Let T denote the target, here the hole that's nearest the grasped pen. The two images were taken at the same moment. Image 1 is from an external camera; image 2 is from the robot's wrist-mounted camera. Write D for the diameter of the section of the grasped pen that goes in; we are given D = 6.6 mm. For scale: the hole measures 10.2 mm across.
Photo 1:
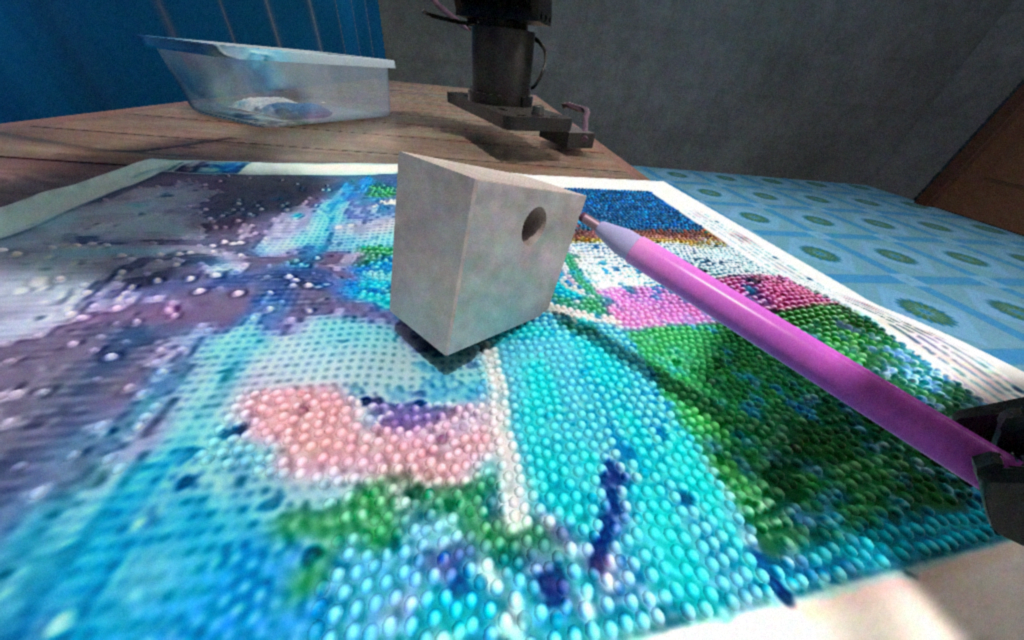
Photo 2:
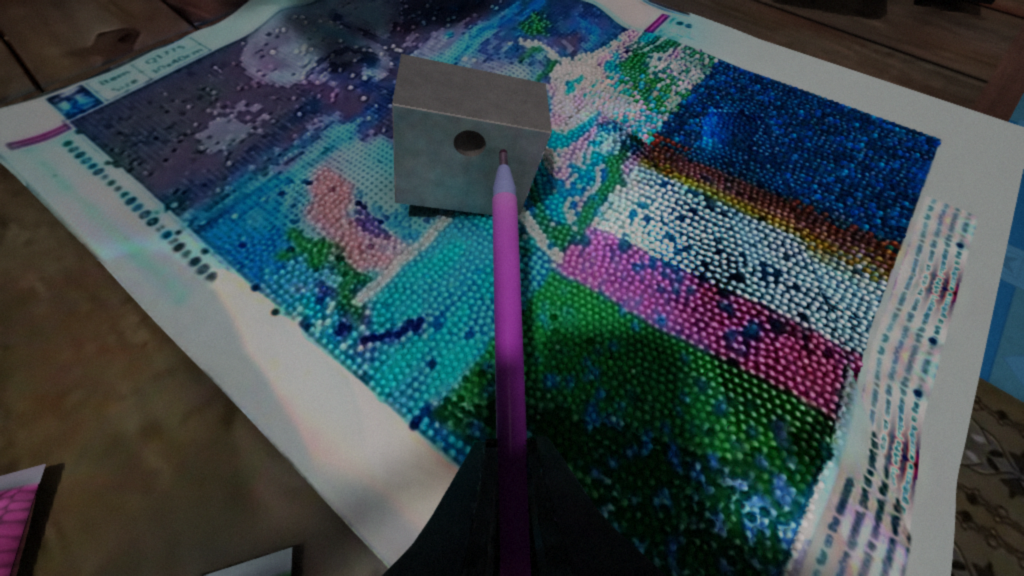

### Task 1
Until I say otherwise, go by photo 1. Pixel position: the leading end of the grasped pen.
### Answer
(581, 216)
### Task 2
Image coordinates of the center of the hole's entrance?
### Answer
(534, 227)
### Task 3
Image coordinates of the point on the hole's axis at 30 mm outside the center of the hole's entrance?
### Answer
(644, 273)
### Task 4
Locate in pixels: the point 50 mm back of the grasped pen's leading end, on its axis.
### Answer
(771, 334)
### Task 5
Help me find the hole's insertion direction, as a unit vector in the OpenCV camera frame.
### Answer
[-0.75, -0.47, 0.46]
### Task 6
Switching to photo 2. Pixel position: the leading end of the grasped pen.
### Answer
(503, 151)
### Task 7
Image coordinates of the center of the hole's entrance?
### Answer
(469, 143)
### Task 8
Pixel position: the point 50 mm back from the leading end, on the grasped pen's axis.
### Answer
(507, 310)
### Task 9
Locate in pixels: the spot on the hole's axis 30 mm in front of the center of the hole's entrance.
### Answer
(467, 217)
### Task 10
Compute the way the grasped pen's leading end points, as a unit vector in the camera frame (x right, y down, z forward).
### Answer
[-0.03, -0.95, 0.33]
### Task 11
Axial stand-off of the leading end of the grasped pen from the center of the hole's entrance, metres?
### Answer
0.0071 m
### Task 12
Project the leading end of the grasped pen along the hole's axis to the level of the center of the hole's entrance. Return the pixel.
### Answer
(502, 135)
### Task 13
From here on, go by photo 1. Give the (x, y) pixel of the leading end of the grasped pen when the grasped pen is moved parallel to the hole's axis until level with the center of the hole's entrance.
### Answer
(559, 208)
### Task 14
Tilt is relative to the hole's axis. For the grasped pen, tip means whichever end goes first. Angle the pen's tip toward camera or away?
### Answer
away
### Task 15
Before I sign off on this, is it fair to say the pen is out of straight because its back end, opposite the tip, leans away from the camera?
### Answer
Yes
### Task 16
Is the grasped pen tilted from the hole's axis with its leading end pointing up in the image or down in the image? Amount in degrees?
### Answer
up, 10.1°
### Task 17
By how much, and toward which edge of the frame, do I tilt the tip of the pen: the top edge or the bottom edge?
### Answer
10.1° toward the bottom edge
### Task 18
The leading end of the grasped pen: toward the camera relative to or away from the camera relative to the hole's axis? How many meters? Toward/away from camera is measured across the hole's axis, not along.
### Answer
away, 0.0086 m
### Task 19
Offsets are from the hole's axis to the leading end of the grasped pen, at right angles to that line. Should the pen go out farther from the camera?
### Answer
No
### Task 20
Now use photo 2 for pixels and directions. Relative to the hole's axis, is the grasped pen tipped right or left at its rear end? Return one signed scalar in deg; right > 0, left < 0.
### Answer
0.3
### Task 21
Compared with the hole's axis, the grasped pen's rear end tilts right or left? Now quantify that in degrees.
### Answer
right, 0.3°
